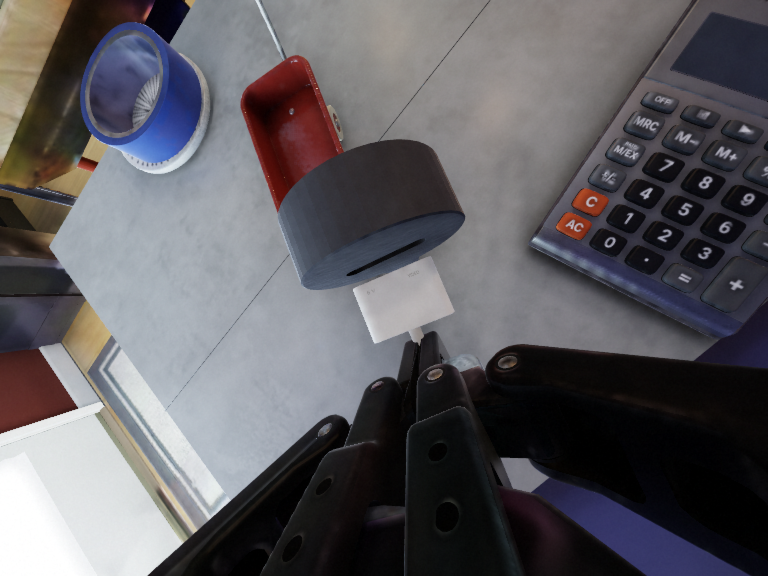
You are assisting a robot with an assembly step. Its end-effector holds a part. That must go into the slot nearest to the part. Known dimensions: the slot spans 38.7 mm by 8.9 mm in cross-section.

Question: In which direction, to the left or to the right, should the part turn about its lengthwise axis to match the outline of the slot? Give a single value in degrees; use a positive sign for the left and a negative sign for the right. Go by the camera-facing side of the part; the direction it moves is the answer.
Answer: 7

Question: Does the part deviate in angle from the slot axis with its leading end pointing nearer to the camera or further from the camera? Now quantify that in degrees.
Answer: nearer, 2°

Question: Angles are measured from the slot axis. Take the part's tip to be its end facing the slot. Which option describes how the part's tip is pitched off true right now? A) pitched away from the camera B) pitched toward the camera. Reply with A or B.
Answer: B

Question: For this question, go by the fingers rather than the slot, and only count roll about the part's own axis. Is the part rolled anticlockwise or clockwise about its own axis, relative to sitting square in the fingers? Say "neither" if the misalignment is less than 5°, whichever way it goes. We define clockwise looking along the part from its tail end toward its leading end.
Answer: clockwise

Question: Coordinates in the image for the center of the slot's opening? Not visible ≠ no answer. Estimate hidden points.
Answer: (384,258)

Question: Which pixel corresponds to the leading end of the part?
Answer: (391,273)

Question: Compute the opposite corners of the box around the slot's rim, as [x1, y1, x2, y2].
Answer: [346, 238, 425, 276]

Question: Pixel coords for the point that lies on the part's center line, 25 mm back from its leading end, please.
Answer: (412,325)

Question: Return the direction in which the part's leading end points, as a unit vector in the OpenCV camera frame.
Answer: [-0.38, -0.92, 0.08]

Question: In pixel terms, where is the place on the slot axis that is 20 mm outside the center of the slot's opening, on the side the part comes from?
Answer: (402,300)

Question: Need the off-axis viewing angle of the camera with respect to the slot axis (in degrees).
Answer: 78°

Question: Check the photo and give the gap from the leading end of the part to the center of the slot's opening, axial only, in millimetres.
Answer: 6.9 mm

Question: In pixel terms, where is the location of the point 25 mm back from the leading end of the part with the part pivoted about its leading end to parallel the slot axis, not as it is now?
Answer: (412,325)
